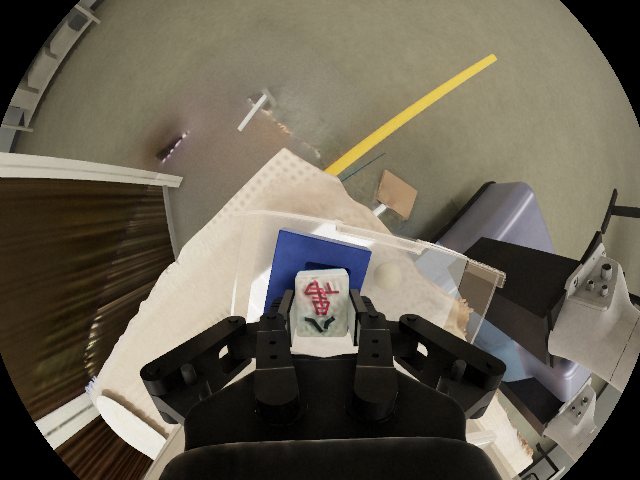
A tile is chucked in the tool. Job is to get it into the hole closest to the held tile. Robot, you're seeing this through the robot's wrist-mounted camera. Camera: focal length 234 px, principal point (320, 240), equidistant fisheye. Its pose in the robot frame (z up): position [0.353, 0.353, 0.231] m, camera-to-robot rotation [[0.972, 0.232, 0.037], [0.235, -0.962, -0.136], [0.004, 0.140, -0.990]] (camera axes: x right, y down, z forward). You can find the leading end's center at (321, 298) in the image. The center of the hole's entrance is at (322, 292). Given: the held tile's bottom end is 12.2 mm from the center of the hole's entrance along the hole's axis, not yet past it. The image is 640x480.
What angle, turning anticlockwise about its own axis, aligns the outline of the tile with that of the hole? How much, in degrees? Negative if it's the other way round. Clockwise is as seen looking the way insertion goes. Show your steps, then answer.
Across its leading end, its midline runs from (297, 298) to (345, 297)
Matched to the hole, that would run from (298, 292) to (344, 303)
So it's rolled about 14° anticlockwise
Answer: -14
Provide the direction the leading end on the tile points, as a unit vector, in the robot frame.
[0.01, -0.05, -1.00]
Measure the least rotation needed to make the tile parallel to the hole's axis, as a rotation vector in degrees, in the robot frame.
[3, 1, 0]
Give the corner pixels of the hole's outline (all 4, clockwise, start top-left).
(306, 258), (351, 269), (336, 322), (293, 312)
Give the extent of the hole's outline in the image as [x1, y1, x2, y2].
[293, 258, 351, 322]
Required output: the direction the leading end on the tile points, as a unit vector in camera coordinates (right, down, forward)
[0.00, -0.09, 1.00]
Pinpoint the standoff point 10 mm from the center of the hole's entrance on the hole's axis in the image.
(322, 296)
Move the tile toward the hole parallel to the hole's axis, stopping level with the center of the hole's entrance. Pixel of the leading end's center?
(321, 292)
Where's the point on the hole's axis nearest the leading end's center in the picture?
(322, 298)
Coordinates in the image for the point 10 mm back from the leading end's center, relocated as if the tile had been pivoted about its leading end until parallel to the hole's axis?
(321, 303)
